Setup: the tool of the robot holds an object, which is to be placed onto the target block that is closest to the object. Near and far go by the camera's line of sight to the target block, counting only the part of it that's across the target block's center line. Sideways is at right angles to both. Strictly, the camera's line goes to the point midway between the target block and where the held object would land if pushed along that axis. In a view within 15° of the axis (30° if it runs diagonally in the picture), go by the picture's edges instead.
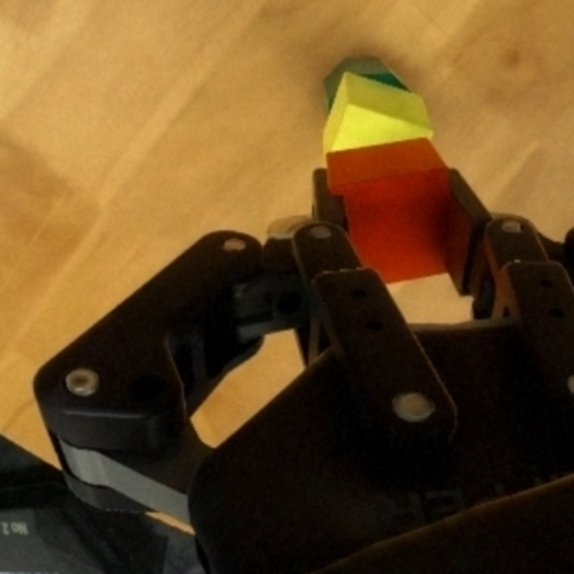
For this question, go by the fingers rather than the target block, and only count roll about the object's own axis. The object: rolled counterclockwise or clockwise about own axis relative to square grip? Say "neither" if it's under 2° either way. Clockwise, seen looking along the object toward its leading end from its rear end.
counterclockwise

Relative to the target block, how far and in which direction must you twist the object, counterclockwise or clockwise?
Twist it 26.7° clockwise.

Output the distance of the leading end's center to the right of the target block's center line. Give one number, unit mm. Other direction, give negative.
-3.9

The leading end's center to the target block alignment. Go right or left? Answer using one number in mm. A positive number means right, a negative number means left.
+3.9

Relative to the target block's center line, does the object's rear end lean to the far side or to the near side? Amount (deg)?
near side, 1.1°

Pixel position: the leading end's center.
(382, 190)

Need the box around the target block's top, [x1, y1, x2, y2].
[321, 102, 434, 197]

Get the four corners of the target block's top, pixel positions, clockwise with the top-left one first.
(347, 102), (434, 130), (407, 197), (321, 173)

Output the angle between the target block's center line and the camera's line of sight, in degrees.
22.5°

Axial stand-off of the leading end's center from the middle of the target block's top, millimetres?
31.6 mm

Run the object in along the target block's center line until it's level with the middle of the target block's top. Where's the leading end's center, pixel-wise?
(368, 155)
